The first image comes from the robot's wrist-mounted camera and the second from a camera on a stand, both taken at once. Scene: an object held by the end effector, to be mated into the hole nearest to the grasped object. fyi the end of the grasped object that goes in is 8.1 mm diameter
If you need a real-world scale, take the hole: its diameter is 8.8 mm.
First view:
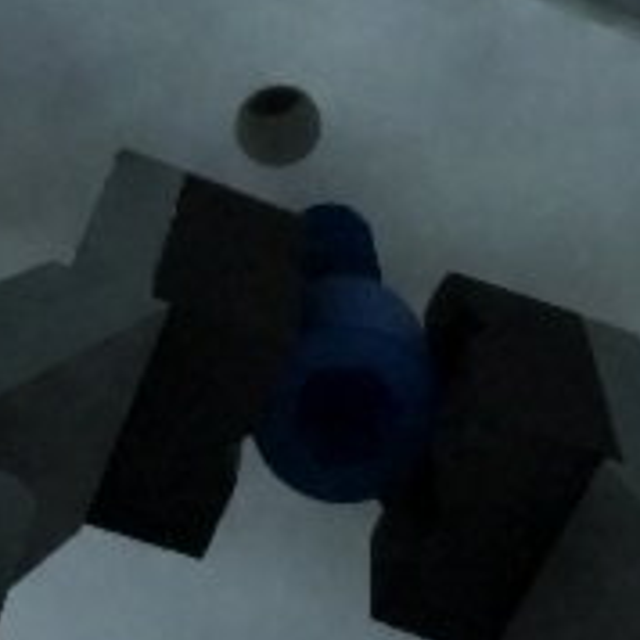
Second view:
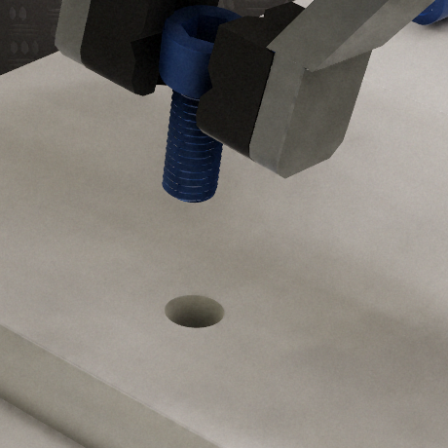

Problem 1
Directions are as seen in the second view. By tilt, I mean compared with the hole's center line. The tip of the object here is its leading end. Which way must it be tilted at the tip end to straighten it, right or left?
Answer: right
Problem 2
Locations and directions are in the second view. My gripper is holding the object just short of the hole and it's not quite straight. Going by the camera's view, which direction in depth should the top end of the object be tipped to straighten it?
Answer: Away from the camera
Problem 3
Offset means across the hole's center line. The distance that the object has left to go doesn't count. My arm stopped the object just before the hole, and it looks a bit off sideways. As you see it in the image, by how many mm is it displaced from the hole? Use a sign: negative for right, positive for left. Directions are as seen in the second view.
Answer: +1.9 mm
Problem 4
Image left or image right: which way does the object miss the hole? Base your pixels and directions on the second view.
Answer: Image left
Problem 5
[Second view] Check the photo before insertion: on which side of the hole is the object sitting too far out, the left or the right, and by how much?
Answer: The left, 1.9 mm
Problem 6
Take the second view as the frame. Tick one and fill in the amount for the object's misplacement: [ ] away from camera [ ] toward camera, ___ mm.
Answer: Away from camera, 3.7 mm
